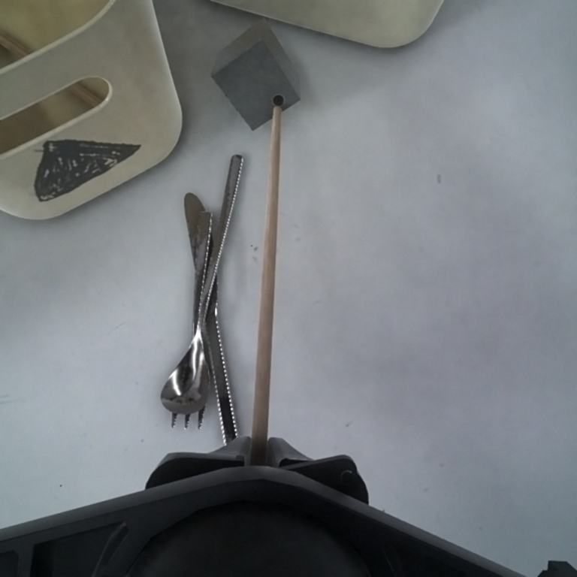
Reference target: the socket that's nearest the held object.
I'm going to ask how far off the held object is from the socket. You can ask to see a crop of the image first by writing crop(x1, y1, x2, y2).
crop(230, 60, 330, 160)
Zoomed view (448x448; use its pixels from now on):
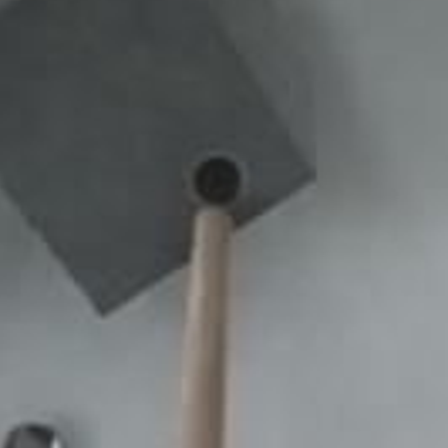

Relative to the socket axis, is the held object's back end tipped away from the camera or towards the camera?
away

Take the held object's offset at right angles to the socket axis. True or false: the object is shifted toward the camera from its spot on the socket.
False

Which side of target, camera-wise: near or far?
Far.

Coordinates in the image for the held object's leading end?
(214, 218)

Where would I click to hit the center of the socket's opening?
(217, 181)

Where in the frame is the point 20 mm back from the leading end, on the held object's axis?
(209, 310)

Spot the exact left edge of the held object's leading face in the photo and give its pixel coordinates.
(195, 217)

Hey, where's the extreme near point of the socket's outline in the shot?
(218, 156)

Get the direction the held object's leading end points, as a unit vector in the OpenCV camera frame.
[0.03, -0.88, 0.47]

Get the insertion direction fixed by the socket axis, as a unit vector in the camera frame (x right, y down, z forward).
[0.00, -0.75, 0.66]

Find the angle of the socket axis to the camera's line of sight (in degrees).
24

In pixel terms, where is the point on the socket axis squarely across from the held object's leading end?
(217, 192)

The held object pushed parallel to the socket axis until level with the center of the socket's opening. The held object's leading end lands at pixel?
(214, 207)
